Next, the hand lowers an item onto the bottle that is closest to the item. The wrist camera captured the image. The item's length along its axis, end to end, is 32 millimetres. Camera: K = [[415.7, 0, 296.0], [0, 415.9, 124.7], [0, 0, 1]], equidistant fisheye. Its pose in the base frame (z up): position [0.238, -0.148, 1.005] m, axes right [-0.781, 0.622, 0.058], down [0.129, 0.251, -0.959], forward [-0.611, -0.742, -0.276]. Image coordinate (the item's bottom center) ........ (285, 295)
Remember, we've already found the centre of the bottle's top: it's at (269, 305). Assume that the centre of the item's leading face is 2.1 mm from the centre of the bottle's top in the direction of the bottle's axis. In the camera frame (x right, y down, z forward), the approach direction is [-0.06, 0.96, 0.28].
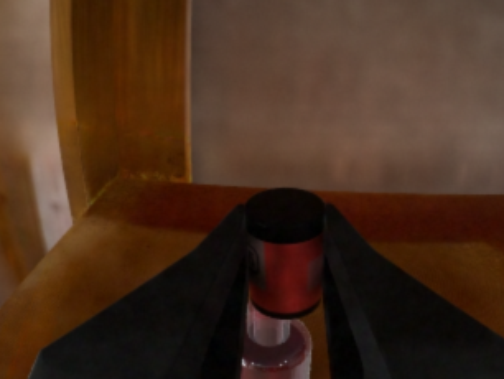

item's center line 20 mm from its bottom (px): (285, 241)
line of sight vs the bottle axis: 49°
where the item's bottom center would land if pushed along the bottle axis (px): (285, 300)
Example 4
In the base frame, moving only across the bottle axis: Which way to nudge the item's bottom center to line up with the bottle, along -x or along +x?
+x
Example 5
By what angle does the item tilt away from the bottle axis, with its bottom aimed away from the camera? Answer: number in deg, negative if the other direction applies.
1
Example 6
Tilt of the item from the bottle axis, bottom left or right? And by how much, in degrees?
3° right
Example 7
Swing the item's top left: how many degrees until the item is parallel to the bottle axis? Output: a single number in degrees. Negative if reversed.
-3
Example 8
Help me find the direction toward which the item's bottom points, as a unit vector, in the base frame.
[-0.06, 0.01, -1.00]
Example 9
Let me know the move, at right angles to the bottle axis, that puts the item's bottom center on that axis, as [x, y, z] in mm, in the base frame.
[5.5, -0.8, 0.0]
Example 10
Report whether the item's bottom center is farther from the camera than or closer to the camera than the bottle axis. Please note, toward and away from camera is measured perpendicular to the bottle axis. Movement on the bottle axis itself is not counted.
farther
